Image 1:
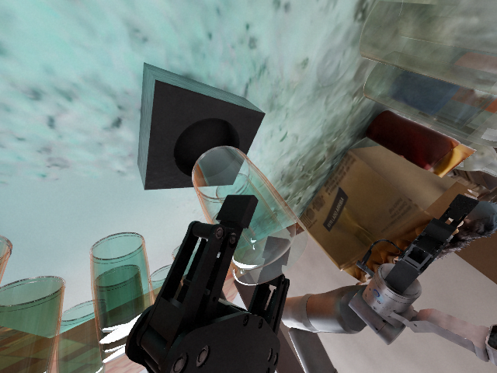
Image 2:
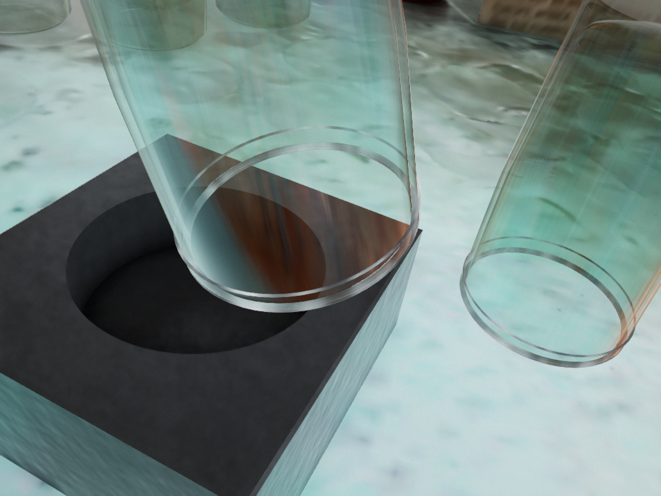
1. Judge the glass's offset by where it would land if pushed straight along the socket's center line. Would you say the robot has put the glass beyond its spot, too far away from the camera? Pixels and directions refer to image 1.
Yes

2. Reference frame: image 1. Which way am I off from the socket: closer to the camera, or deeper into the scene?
Deeper into the scene.

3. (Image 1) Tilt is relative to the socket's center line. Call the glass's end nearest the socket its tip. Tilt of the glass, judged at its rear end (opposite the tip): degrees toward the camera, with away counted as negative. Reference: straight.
17°

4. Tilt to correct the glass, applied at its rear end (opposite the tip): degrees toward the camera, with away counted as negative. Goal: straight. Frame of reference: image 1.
-17°
